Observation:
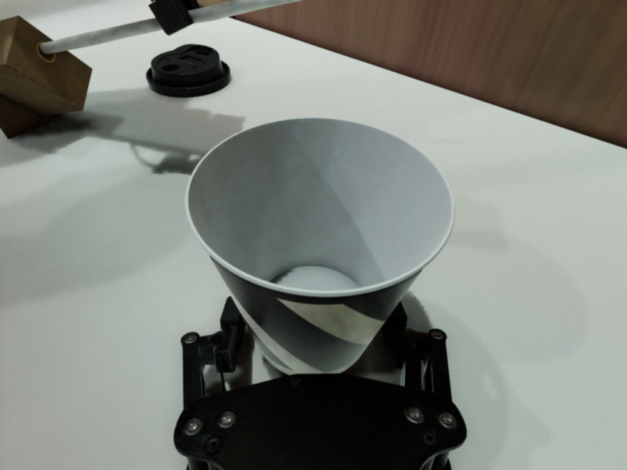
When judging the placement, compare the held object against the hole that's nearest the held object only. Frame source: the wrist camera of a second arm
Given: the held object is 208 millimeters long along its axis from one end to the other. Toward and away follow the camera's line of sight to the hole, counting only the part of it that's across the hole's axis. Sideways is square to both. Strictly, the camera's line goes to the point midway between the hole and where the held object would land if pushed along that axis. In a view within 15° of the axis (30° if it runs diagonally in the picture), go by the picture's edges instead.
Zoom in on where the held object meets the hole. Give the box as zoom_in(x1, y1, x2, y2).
zoom_in(0, 0, 100, 100)
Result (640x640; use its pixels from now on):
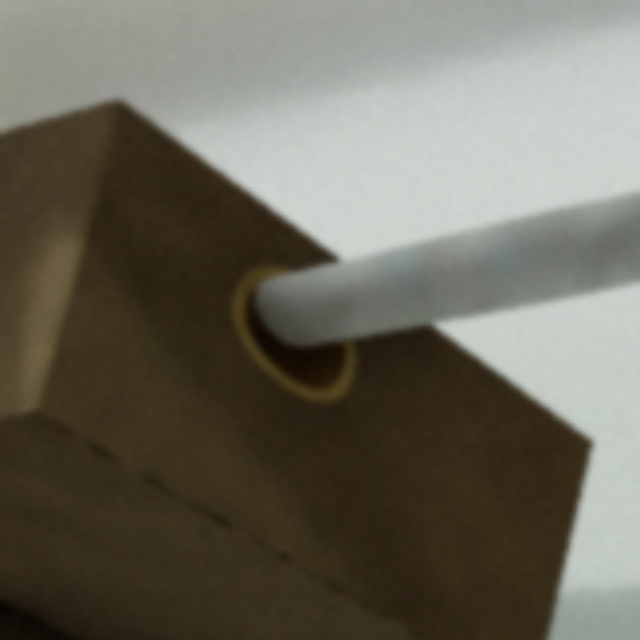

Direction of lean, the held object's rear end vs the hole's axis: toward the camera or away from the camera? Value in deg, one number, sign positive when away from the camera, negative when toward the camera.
0

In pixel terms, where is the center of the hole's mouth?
(297, 334)

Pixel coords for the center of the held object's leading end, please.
(289, 312)

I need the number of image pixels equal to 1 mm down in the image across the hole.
10.8

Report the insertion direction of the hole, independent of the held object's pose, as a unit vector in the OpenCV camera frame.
[-0.95, -0.02, 0.32]

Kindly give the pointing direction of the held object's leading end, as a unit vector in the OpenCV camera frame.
[-0.95, -0.02, 0.31]

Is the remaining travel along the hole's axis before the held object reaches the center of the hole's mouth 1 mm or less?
Yes

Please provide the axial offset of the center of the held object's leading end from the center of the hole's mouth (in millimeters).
0.5

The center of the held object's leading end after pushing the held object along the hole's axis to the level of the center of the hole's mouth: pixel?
(287, 312)

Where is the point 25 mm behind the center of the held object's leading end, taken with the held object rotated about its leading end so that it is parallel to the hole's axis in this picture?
(441, 277)
